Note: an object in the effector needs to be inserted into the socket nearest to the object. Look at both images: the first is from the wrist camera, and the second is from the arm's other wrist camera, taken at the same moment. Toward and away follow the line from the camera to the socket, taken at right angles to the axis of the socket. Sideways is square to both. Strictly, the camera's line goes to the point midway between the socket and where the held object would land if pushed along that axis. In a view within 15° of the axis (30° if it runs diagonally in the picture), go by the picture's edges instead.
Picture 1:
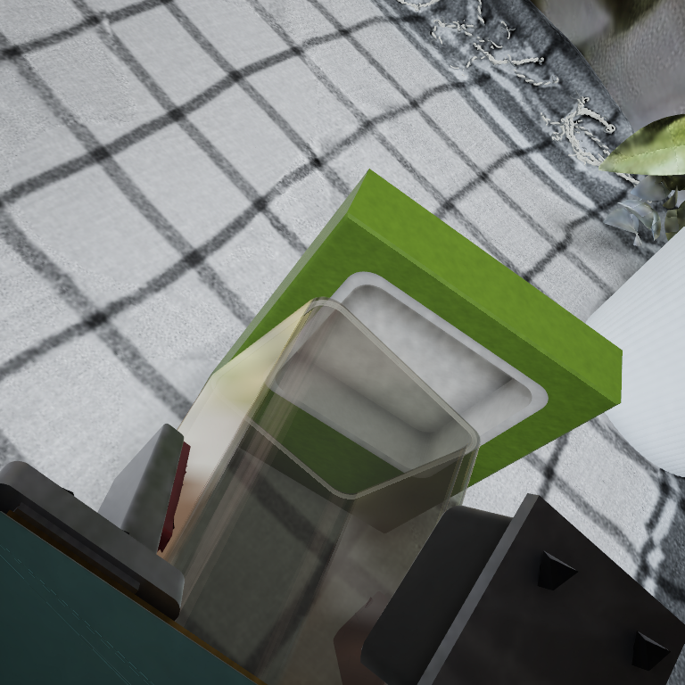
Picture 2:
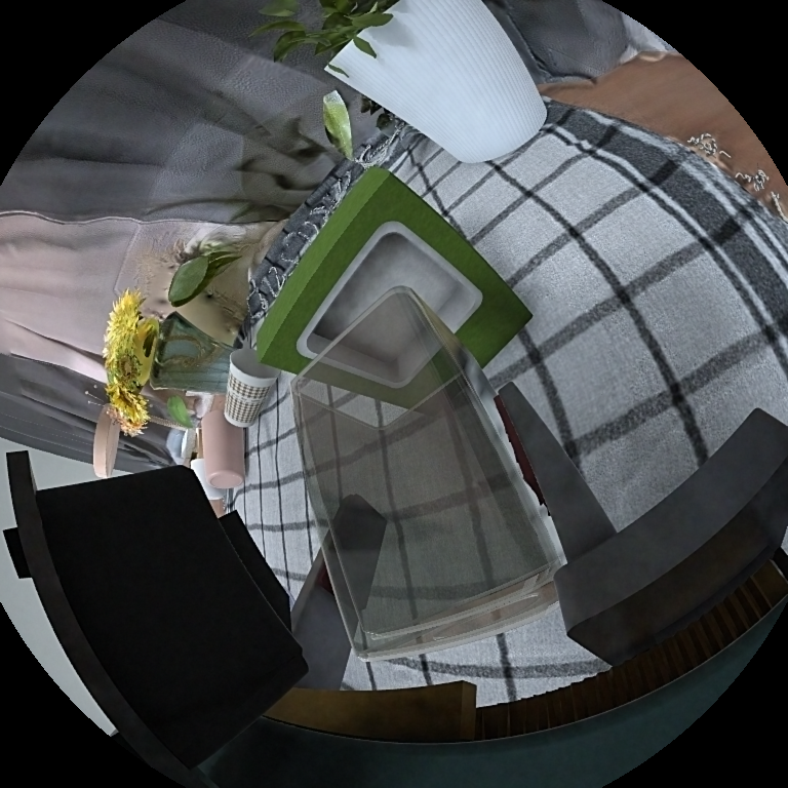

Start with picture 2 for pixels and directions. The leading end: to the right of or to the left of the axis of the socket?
left

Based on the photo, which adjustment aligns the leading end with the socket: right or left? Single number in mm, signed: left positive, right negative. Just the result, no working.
-14.0

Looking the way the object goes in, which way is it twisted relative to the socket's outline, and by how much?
Clockwise, 10°

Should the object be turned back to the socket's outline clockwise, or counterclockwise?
counterclockwise

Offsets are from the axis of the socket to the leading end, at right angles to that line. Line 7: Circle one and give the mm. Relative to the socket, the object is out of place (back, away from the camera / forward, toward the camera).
Back, away from the camera, 4.5 mm

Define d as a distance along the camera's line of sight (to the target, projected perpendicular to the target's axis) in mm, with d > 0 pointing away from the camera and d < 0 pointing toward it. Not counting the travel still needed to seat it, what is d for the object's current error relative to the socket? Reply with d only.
4.5

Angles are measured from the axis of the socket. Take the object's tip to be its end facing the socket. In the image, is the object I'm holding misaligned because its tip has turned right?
Yes

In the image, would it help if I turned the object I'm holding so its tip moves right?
No

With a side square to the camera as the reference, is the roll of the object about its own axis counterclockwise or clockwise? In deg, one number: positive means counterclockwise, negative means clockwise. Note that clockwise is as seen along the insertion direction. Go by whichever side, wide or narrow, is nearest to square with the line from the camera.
+24
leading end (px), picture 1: (337, 410)
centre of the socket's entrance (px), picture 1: (394, 388)
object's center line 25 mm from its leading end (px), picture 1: (304, 482)
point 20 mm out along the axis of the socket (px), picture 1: (377, 441)
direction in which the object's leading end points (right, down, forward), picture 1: [0.32, -0.63, 0.70]
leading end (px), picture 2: (388, 372)
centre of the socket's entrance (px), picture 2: (396, 319)
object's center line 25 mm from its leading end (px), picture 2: (409, 422)
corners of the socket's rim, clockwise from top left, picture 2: (390, 225), (479, 299), (401, 385), (300, 347)
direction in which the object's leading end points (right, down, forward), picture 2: [-0.30, -0.73, 0.61]
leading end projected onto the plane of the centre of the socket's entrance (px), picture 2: (372, 343)
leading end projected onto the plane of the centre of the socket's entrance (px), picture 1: (357, 359)

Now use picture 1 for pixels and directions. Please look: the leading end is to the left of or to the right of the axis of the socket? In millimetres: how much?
left, 13.1 mm

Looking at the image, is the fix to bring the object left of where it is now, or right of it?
The fix is to bring it right.

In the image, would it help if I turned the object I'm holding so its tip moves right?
No

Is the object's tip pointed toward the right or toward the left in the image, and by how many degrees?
Toward the right, 3°
